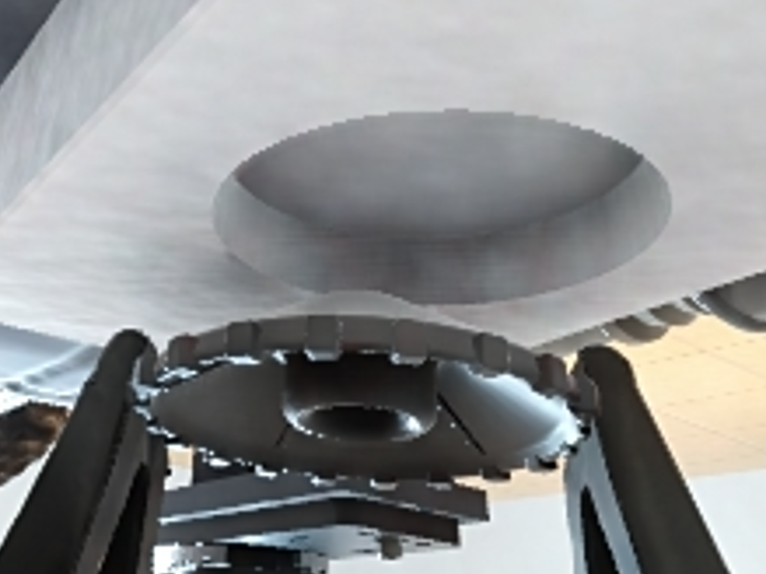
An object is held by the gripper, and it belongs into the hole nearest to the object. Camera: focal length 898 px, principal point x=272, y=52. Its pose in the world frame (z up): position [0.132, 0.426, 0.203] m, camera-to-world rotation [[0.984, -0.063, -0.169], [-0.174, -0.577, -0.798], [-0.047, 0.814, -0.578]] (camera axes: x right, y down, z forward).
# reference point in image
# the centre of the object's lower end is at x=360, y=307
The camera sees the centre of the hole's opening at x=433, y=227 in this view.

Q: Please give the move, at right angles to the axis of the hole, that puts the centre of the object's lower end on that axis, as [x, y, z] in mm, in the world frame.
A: [9.7, 20.1, 0.0]
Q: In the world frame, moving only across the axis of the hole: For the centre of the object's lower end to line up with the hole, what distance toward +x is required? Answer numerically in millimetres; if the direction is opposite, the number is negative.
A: 9.7
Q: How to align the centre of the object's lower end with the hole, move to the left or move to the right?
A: Right
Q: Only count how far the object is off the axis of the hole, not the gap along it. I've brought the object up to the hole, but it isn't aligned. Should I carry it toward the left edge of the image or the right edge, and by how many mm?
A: The right edge, 8.6 mm
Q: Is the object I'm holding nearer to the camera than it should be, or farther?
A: It's farther than it should be.
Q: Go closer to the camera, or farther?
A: Closer.
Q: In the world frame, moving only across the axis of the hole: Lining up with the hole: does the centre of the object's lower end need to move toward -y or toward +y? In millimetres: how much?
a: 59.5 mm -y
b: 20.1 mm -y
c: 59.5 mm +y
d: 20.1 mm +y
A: d
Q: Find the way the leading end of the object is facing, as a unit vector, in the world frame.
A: [0.02, -0.04, -1.00]
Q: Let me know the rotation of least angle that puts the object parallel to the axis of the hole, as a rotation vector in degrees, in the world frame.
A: [2, 1, 0]
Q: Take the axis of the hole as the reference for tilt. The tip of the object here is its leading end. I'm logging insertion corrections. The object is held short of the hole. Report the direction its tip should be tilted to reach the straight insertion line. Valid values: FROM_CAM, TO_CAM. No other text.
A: TO_CAM
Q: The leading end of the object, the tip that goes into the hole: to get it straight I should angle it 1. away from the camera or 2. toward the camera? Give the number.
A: 2
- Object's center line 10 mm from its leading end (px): x=359, y=389
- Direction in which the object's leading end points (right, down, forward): [0.07, -0.79, 0.61]
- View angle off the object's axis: 68.0°
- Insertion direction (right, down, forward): [0.05, -0.81, 0.58]
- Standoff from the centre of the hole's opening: 1.2 mm
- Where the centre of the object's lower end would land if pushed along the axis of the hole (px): x=360, y=297
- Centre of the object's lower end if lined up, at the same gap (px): x=434, y=238
